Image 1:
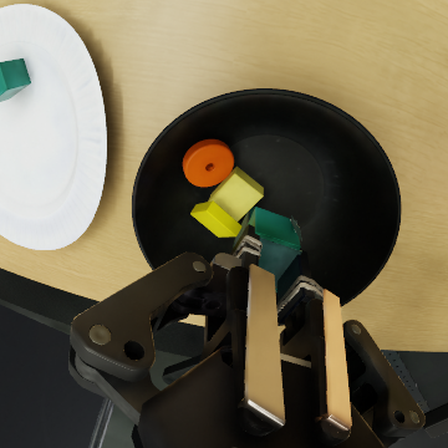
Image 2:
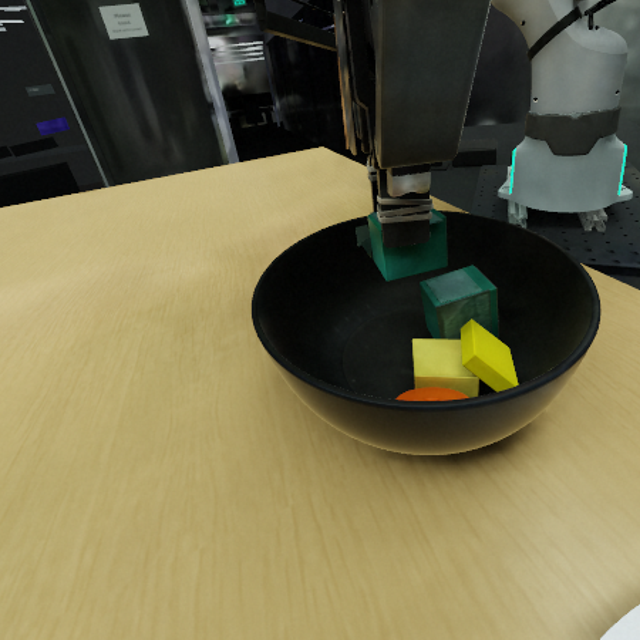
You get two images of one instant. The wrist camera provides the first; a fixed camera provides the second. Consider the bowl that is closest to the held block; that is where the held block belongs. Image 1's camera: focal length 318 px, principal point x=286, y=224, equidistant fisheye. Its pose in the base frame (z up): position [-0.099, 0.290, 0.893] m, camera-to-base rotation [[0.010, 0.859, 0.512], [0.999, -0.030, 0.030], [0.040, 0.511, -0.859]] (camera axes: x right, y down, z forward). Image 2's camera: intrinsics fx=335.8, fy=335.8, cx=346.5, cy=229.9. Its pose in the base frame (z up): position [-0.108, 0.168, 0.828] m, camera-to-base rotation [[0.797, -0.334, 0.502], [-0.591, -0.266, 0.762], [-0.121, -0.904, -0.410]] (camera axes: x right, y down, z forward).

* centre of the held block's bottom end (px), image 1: x=265, y=235
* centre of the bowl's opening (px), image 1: x=266, y=233
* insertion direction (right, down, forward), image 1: [-0.04, -0.51, 0.86]
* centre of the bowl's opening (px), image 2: x=408, y=268
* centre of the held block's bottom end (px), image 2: x=407, y=263
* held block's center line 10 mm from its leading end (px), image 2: x=406, y=247
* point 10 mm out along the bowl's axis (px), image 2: x=407, y=252
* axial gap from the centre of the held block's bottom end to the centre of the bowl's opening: 3.0 mm
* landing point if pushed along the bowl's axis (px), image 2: x=408, y=268
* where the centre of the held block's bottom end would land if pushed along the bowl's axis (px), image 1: x=265, y=232

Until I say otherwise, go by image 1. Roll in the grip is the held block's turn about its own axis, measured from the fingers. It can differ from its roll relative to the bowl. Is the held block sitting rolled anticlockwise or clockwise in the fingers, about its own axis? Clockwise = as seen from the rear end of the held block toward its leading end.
anticlockwise

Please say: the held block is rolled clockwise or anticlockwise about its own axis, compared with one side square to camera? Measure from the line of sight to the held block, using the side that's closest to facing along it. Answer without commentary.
clockwise

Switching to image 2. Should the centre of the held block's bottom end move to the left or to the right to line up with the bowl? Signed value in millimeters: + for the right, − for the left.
+0.2

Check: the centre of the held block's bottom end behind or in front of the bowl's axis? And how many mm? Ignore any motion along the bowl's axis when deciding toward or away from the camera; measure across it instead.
in front, 0.5 mm
